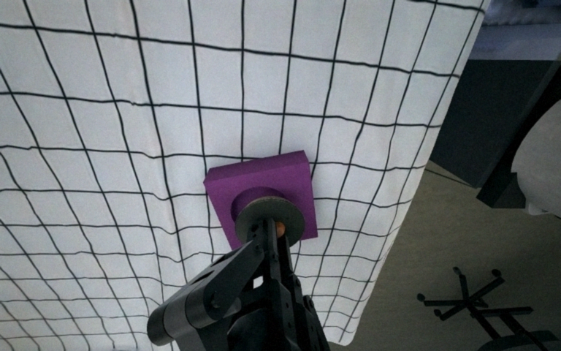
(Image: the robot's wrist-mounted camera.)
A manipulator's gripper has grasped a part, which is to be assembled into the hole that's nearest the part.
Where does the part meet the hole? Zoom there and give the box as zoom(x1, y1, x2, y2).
zoom(200, 130, 360, 290)
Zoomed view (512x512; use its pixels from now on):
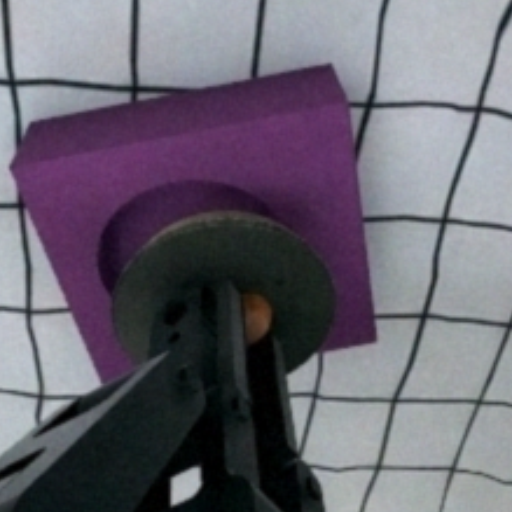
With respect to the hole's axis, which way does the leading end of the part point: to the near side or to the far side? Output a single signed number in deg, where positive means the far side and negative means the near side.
0.6
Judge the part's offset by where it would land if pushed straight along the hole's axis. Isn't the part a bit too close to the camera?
Yes
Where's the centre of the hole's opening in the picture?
(194, 261)
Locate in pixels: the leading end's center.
(223, 285)
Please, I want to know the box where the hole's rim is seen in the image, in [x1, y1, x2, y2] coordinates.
[96, 180, 289, 332]
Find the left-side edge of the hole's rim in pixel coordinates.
(97, 265)
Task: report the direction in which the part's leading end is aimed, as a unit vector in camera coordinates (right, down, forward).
[-0.08, -0.48, 0.87]
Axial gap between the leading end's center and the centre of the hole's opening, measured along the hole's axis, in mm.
22.4 mm
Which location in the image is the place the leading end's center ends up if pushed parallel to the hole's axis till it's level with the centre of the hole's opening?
(221, 237)
